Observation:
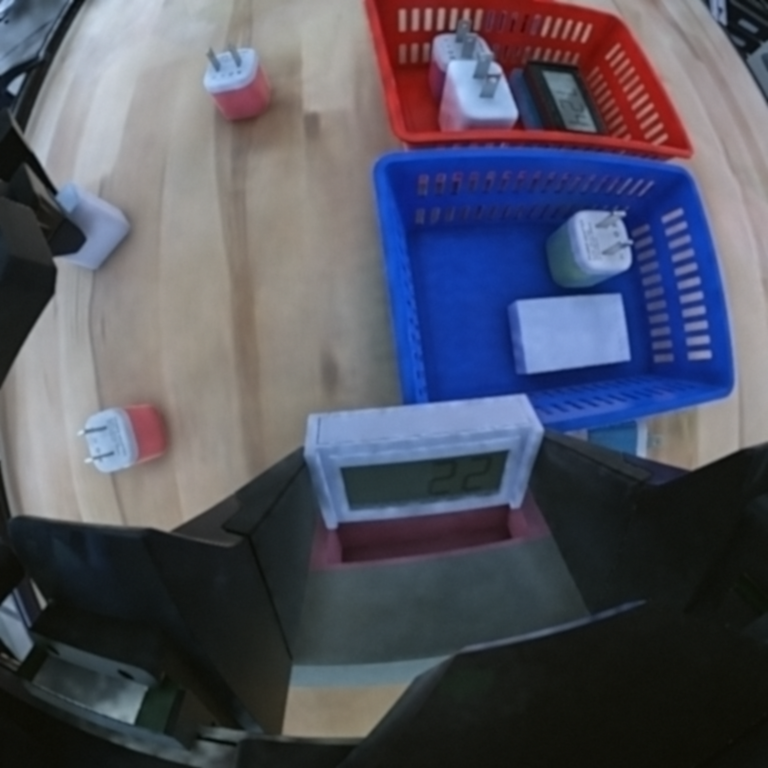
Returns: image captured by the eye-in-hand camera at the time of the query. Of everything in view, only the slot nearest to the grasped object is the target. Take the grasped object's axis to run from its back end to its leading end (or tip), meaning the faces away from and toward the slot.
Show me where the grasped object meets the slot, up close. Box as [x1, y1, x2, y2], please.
[240, 340, 620, 720]
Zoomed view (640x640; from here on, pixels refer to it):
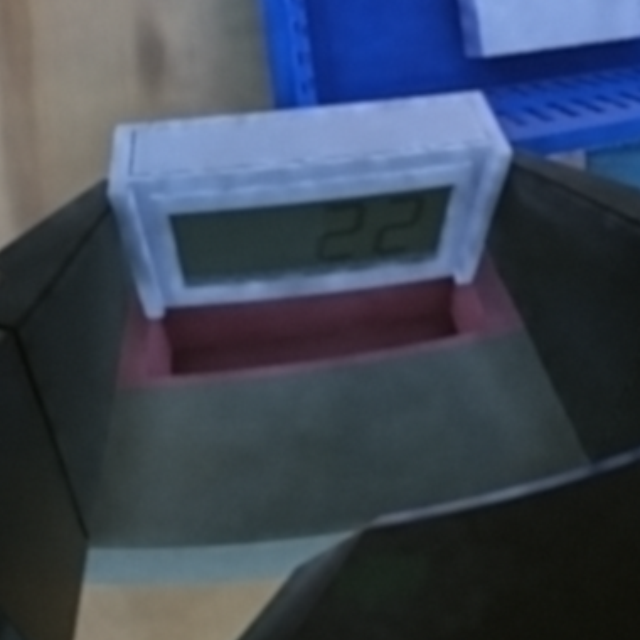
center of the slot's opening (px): (313, 316)
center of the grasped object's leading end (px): (308, 272)
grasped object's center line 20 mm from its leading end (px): (309, 200)
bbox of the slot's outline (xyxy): [146, 251, 489, 377]
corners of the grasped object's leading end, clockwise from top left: (149, 253), (450, 222), (472, 283), (147, 319)
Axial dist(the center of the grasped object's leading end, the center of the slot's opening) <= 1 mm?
no
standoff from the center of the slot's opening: 9.8 mm
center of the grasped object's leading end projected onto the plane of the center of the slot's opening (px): (311, 304)
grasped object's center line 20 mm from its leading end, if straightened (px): (300, 192)
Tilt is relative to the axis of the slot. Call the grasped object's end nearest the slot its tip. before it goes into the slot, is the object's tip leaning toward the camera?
no
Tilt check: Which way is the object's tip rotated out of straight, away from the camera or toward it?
The tip is rotated 5° away from the camera.
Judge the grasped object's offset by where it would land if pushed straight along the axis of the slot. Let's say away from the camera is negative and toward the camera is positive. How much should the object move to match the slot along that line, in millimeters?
+3.0 mm
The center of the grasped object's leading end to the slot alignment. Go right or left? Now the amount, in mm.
right, 0.3 mm
